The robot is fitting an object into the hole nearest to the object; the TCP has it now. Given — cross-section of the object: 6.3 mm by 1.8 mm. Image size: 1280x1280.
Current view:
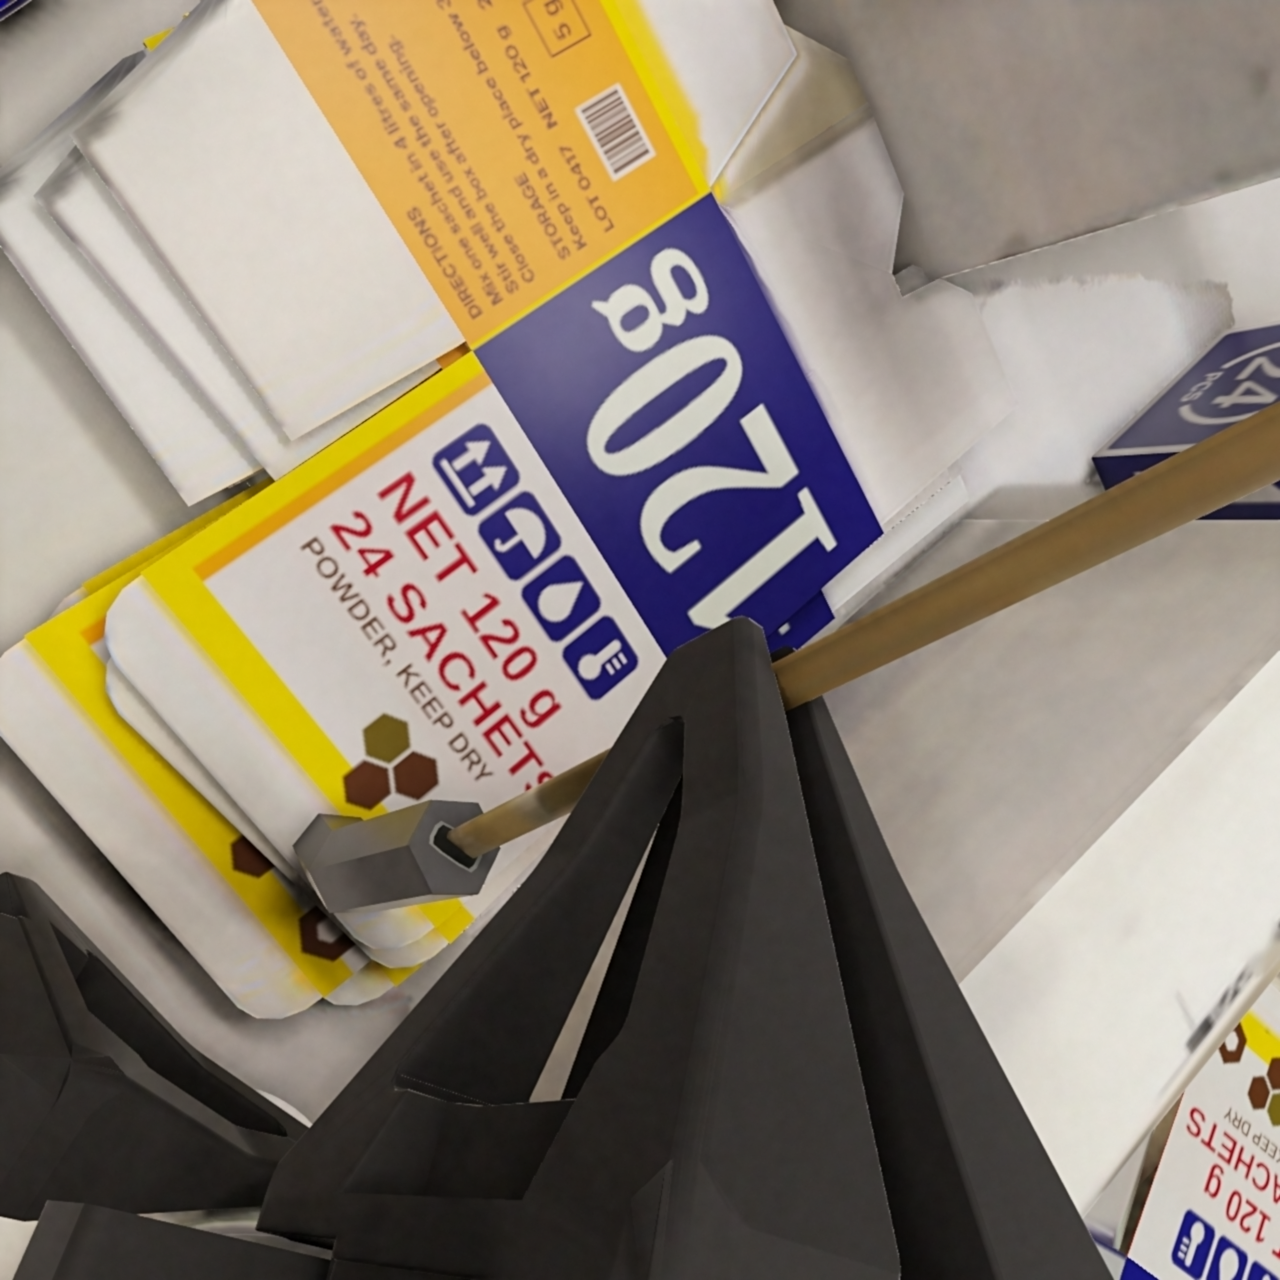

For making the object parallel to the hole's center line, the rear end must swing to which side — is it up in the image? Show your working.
Leading end at [462, 844]
50 mm back along its center line: [656, 748]
If it were straight, that would be at [659, 797]
The difference has a component of 48.3 px up in the image
At about 7.62 px/mm, that's 48.3 / 7.62 = 6.3 mm
Its rear end leans asin(6.3 / 50) = 7° that way, so its leading end points down in the image
=> no

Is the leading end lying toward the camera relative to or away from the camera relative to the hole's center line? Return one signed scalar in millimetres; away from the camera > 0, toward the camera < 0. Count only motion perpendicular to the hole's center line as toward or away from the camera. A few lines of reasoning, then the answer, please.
Leading end at [462, 844], hole at [456, 846]
Gap along the axis ≈ 1.1 mm
Pushed straight in, it lands at [458, 845]
Its miss has a component of 2.9 px away from the camera
Scale that way ≈ 5.27 px/mm
Offset = 2.9 / 5.27 = 0.6 mm
=> 0.6

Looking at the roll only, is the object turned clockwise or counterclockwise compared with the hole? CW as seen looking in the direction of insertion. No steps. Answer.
clockwise

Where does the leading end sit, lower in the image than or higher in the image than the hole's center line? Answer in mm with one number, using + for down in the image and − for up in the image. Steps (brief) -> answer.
Leading end at [462, 844], hole at [456, 846]
Gap along the axis ≈ 1.1 mm
Pushed straight in, it lands at [458, 845]
Its miss has a component of 0.8 px up in the image
Scale that way ≈ 6.09 px/mm
Offset = 0.8 / 6.09 = 0.1 mm
=> -0.1

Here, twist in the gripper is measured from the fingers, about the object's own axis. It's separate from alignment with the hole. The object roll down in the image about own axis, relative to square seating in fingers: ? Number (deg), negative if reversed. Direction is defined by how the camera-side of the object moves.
-14

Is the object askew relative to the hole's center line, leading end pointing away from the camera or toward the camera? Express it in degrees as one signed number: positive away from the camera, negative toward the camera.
-2

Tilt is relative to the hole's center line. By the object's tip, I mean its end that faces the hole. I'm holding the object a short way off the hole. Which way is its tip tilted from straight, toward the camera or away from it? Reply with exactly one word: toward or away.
toward
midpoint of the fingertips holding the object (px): [738, 648]
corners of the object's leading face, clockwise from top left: [450, 828], [478, 851], [474, 860], [445, 837]
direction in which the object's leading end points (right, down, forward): [-0.63, 0.39, 0.67]
